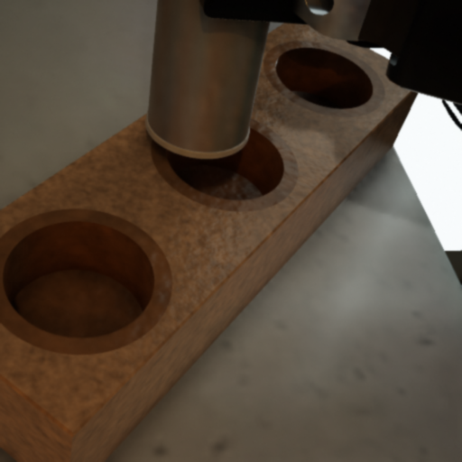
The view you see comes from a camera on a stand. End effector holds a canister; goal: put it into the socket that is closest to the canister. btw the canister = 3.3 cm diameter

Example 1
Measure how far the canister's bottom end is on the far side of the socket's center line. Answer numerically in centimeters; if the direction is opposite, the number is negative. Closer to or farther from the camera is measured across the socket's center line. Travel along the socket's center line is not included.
0.2
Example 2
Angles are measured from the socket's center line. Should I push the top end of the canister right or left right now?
Right
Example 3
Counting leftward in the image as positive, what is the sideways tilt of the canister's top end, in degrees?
3°
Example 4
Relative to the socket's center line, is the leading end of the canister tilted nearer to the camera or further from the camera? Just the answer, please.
nearer
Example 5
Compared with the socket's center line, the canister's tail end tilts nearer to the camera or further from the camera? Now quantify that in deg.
4 degrees further
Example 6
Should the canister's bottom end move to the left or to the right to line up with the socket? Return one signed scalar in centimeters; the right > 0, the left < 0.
1.1
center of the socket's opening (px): [225, 157]
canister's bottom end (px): [197, 128]
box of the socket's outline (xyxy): [166, 118, 284, 200]
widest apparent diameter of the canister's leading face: 104 px
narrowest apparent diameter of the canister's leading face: 58 px
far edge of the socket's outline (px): [233, 121]
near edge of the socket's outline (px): [217, 197]
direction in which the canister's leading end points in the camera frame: [-0.15, 0.73, 0.66]
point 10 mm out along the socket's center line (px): [232, 133]
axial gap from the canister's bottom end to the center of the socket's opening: 0.7 cm
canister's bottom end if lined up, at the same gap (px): [230, 140]
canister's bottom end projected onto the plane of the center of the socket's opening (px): [193, 145]
